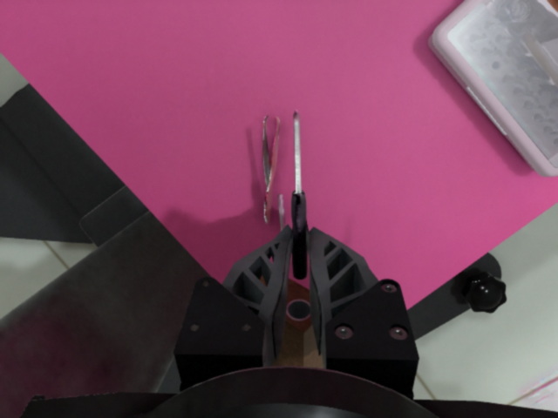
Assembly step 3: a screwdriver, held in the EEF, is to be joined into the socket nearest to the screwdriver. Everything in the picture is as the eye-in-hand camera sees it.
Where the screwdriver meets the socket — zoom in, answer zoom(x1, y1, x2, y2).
zoom(220, 210, 360, 350)
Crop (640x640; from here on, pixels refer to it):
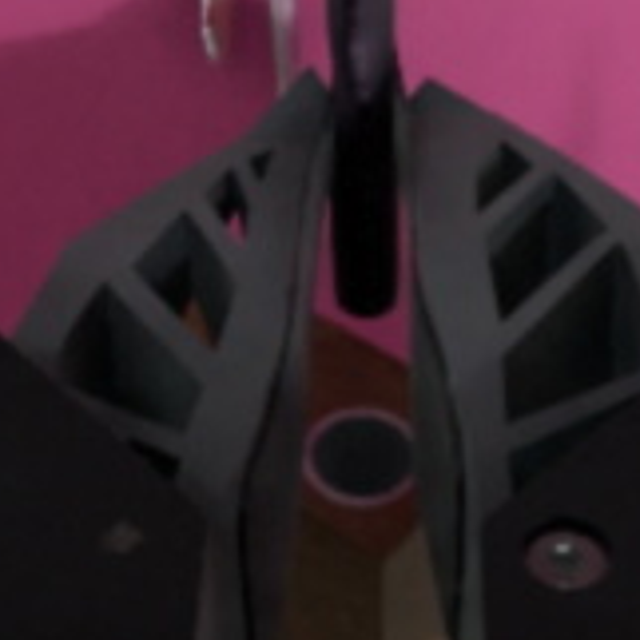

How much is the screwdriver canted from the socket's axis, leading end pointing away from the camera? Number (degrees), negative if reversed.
-5.2

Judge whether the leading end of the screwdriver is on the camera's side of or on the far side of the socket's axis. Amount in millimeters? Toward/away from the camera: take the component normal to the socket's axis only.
Far side, 2 mm

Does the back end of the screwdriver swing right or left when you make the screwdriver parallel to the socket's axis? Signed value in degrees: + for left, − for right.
-1.0
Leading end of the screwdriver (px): (367,300)
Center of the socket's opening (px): (362,455)
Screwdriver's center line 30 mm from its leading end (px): (360,68)
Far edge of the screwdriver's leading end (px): (367,279)
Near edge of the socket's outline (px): (362,497)
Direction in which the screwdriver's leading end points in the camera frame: [0.05, 0.85, 0.52]
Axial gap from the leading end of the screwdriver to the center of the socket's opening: 23 mm
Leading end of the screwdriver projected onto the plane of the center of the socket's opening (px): (368,445)
